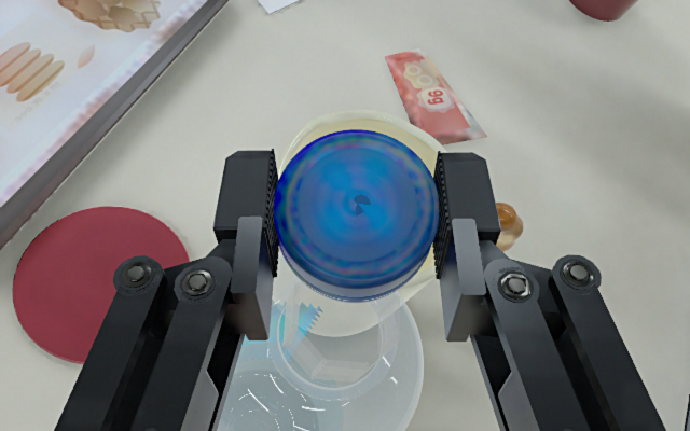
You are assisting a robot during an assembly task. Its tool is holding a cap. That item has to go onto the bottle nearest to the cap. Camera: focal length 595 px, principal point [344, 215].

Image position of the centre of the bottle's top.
[347, 312]
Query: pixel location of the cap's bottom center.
[354, 228]
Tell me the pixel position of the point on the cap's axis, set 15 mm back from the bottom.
[356, 206]
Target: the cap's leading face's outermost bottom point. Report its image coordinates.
[354, 303]
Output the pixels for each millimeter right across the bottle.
4.4
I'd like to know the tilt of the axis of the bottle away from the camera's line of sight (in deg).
22 degrees
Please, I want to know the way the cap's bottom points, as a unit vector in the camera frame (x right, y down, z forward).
[-0.01, 0.29, 0.96]
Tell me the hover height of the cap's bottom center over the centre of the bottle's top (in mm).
15 mm
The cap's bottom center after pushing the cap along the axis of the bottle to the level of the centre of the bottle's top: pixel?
[338, 256]
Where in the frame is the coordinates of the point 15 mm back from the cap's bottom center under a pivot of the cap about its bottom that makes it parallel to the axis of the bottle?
[373, 194]
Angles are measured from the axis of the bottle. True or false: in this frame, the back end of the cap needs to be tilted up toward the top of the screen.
True
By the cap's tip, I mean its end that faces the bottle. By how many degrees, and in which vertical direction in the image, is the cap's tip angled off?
10° up
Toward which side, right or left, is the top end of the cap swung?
left
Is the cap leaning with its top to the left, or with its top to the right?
Top to the left
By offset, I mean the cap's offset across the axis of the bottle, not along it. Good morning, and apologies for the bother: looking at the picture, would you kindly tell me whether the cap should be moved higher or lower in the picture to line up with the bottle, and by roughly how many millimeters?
Lower, by 13 mm
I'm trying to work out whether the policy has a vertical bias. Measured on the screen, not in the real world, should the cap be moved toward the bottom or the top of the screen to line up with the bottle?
Bottom
